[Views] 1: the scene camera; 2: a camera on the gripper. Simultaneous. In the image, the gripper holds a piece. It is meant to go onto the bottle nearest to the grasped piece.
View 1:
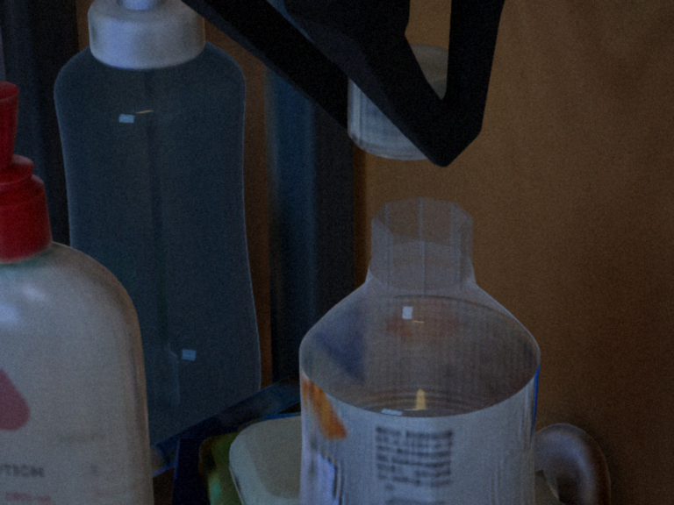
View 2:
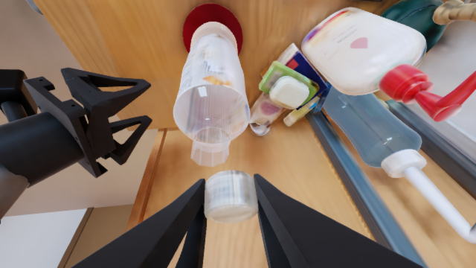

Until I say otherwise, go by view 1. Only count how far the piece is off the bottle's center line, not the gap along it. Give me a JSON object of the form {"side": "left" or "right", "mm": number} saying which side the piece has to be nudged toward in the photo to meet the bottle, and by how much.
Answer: {"side": "right", "mm": 4}

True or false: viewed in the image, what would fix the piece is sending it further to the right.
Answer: True

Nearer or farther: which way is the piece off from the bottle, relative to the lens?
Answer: Farther

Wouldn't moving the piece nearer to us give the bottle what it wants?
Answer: Yes
